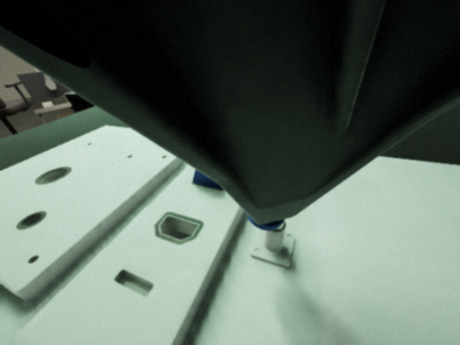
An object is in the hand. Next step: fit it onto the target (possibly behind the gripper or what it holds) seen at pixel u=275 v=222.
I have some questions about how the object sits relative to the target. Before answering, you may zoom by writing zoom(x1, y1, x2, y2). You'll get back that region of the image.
zoom(220, 180, 320, 280)
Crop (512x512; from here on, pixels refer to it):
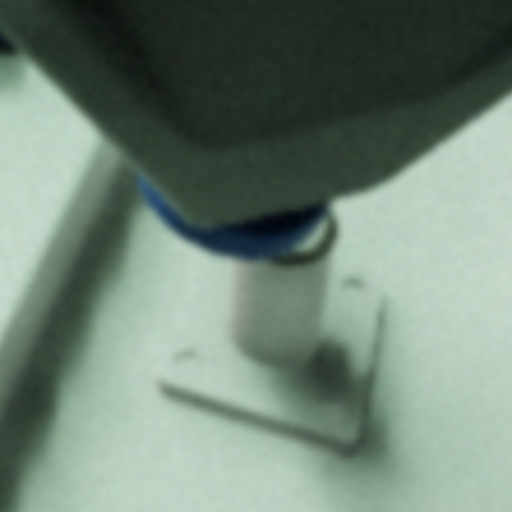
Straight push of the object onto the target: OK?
Not yet. Tilt the object's top 12 degrees left and 6 degrees to the far side, pivoting on its lower end. Move the object 4.3 mm right and 4.9 mm to the far side. Then guide it straight on.
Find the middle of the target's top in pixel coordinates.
(284, 219)
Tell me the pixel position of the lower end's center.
(230, 172)
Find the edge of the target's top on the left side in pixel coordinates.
(231, 212)
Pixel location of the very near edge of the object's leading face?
(218, 260)
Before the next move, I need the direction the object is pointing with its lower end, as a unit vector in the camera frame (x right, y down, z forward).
[-0.11, 0.71, 0.69]
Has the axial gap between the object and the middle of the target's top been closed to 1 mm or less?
No
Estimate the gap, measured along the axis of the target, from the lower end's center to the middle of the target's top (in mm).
10.2 mm
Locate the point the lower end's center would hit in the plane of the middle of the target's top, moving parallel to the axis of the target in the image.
(225, 260)
